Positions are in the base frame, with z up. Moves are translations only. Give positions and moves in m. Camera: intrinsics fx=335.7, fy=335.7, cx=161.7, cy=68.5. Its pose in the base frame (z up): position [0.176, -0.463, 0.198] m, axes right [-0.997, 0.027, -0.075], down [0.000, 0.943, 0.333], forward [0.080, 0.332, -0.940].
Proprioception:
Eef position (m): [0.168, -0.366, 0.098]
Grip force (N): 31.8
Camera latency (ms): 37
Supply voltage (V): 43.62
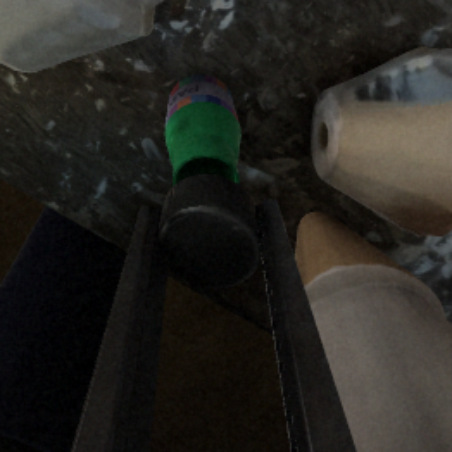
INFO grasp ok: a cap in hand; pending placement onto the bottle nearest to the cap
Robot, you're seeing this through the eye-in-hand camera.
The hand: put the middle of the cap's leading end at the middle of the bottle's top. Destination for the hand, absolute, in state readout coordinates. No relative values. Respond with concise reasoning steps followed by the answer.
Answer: Now at [0.168, -0.366, 0.098]
Move by [0.001, -0.002, -0.015]
x: 0.168 + 0.001 = 0.169
y: -0.366 - 0.002 = -0.368
z: 0.098 - 0.015 = 0.083
Answer: [0.169, -0.368, 0.083]
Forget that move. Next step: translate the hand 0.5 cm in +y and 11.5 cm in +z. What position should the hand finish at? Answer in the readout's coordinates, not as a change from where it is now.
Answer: [0.168, -0.361, 0.213]
